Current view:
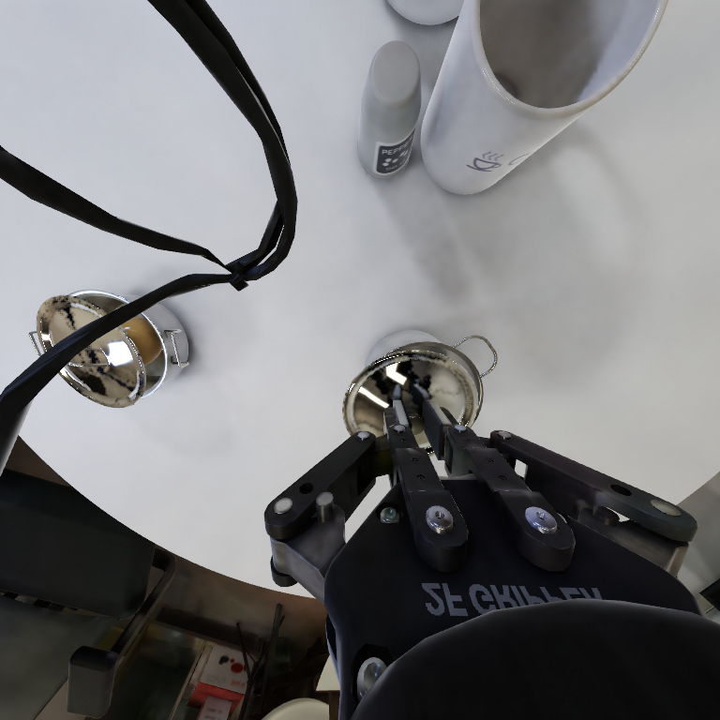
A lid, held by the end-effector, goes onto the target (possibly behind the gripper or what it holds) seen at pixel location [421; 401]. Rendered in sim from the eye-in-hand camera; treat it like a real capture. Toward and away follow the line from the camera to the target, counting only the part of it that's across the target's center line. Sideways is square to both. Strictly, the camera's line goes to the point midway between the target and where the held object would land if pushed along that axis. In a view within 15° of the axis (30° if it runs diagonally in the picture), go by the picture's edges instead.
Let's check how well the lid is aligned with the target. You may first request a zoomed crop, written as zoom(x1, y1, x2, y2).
zoom(280, 210, 550, 480)
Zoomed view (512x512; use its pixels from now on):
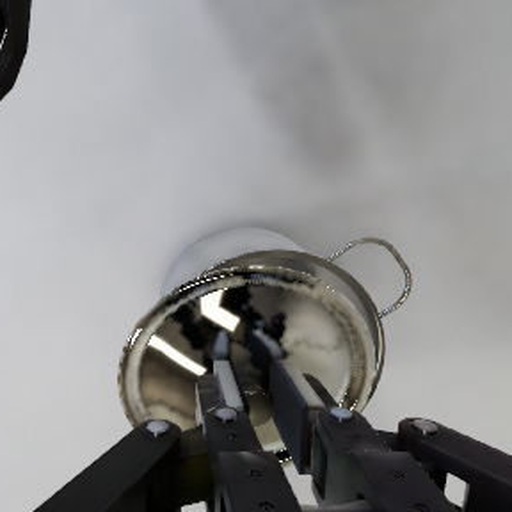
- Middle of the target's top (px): (268, 362)
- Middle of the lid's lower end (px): (243, 378)
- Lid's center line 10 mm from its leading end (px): (247, 395)
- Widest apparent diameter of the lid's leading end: 221 px
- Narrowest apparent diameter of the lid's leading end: 177 px
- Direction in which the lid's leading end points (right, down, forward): [0.00, -0.42, 0.91]
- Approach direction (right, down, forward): [0.01, -0.29, 0.96]
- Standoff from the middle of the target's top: 10 mm
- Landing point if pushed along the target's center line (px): (238, 367)
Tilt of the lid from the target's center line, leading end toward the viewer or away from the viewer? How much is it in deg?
8° toward
